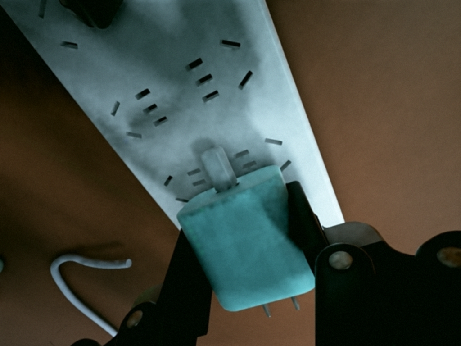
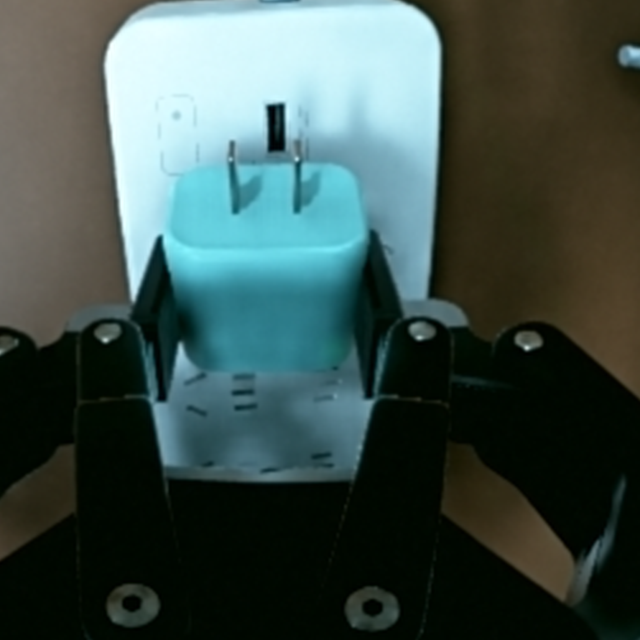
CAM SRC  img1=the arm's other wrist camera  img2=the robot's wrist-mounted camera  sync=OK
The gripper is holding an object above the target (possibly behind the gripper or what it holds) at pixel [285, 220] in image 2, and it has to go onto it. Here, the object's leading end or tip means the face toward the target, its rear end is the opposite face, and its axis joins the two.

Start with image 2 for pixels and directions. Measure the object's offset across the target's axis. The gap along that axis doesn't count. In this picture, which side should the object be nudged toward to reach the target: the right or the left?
It should be nudged toward the right.

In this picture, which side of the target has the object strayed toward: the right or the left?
It has strayed toward the left.

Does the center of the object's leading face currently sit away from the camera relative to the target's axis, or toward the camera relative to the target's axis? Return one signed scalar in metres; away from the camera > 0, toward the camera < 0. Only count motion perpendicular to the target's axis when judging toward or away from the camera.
-0.0053

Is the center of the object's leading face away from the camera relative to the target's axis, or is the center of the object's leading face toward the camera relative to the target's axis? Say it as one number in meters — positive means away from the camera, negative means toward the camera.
-0.0053

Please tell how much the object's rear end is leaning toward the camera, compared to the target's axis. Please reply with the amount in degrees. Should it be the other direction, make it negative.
-17

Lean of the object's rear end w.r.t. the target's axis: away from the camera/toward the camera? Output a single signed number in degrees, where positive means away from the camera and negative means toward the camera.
17
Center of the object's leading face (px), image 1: [252, 220]
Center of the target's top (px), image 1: [239, 201]
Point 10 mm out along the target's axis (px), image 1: [236, 215]
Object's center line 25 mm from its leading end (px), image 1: [246, 248]
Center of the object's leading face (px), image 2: [267, 228]
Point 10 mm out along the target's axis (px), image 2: [291, 236]
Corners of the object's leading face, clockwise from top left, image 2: [189, 162], [342, 159], [332, 282], [204, 284]
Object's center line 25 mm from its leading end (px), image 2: [267, 307]
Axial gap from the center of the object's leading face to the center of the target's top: 0.0119 m
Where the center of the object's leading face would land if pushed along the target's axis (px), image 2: [261, 209]
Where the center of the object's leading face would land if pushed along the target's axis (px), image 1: [253, 203]

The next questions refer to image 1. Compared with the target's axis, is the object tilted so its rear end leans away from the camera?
No
